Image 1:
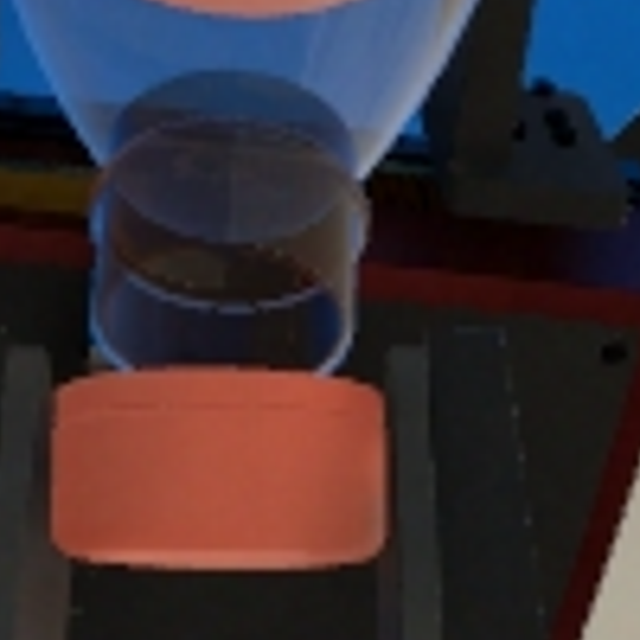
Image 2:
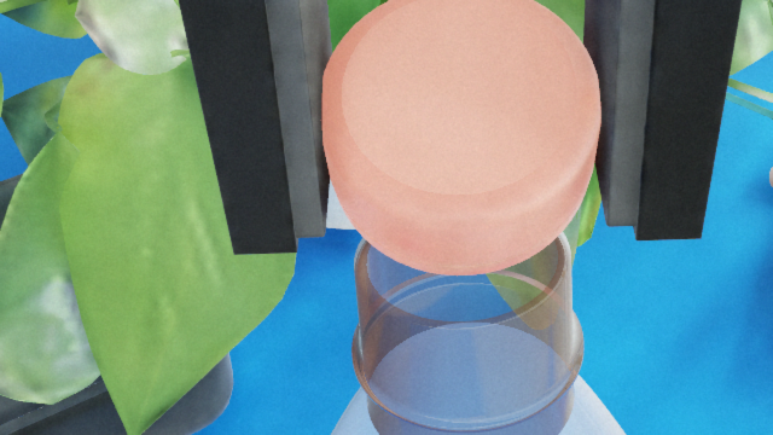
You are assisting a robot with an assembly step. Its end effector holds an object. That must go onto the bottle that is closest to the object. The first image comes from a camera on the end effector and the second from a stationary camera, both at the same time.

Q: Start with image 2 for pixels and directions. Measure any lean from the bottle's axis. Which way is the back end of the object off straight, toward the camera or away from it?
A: Toward the camera, by 26°.
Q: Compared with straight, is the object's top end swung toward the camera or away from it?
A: The top end is swung toward the camera.
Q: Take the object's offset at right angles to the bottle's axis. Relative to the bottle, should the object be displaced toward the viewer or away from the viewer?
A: Toward the viewer
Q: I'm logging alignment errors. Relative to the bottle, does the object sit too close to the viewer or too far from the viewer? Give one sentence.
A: It sits too far from the viewer.
